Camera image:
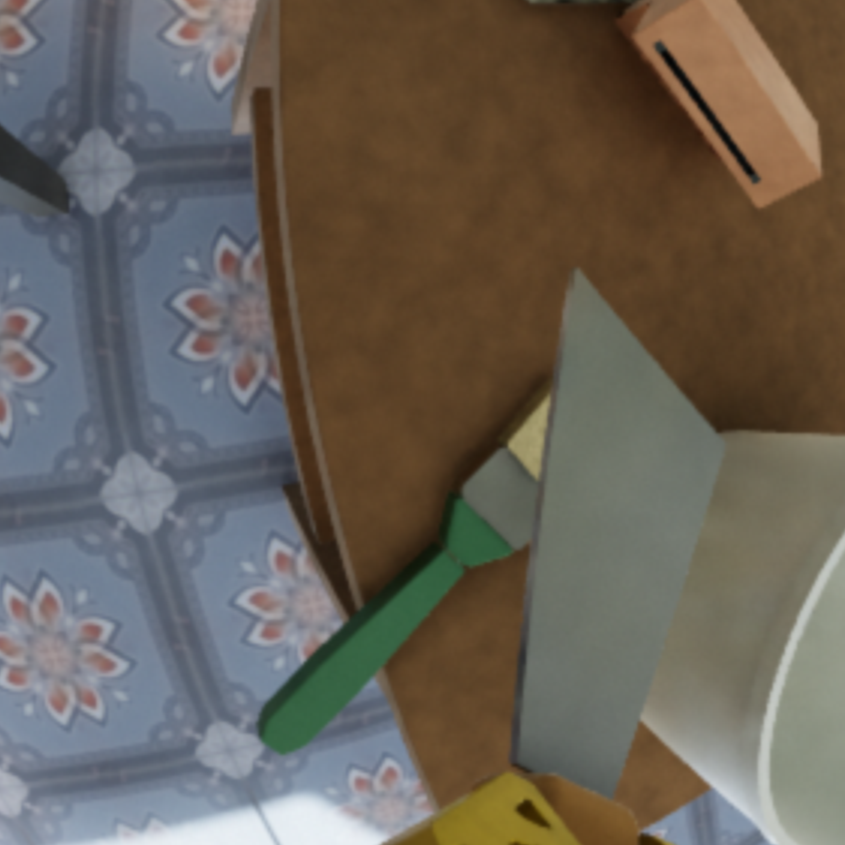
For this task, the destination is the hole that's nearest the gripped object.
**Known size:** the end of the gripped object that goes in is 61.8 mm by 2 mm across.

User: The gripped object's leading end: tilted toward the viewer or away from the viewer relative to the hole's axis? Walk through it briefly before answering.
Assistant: Leading end at (654, 363)
50 mm back along its center line: (617, 532)
If it were straight, that would be at (615, 546)
The difference has a component of 12.5 px toward the viewer
At about 2.58 px/mm, that's 12.5 / 2.58 = 4.8 mm
Its rear end leans asin(4.8 / 50) = 6° that way, so its leading end points away from the viewer
=> Away
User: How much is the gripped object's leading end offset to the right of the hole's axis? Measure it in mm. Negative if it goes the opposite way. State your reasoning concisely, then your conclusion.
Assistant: Leading end at (654, 363), hole at (709, 114)
Gap along the axis ≈ 137.3 mm
Pushed straight in, it lands at (707, 115)
Its miss has a component of 1.6 px to the left
Scale that way ≈ 2.54 px/mm
Offset = 1.6 / 2.54 = 0.6 mm
=> -0.6
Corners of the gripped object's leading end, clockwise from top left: (570, 269), (577, 265), (726, 442), (720, 445)
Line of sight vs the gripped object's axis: 40 degrees
